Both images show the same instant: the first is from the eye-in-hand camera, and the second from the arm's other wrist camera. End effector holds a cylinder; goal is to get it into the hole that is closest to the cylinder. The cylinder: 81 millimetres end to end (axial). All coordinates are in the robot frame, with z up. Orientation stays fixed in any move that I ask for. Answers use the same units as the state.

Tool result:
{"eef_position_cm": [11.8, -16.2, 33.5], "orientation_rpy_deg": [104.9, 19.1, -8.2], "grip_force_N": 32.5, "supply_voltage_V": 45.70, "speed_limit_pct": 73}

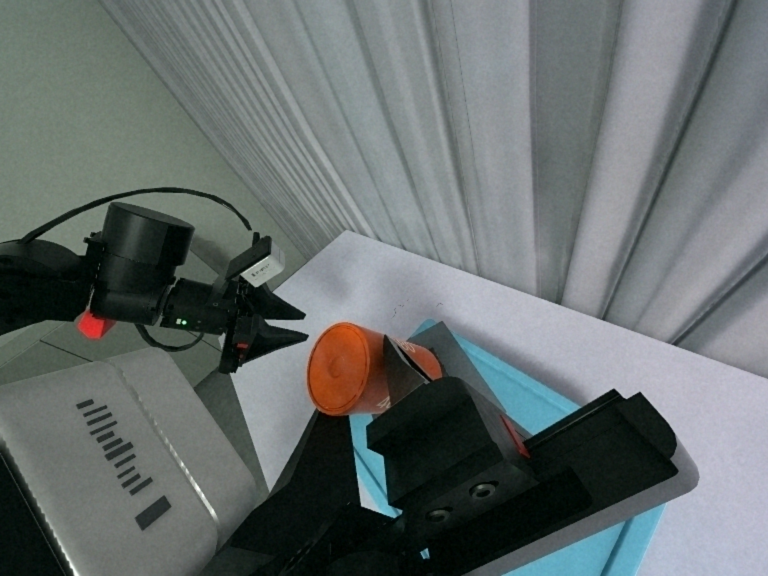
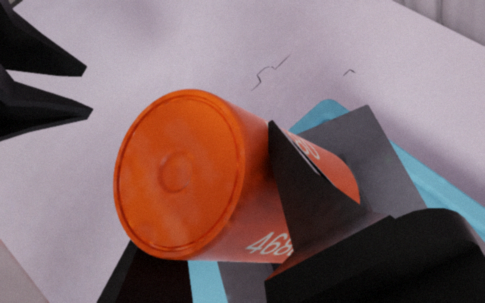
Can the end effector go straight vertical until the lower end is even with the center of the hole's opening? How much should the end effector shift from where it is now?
[0.0, 0.0, -1.7]
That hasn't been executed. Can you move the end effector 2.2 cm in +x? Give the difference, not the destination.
[2.2, 0.0, 0.0]
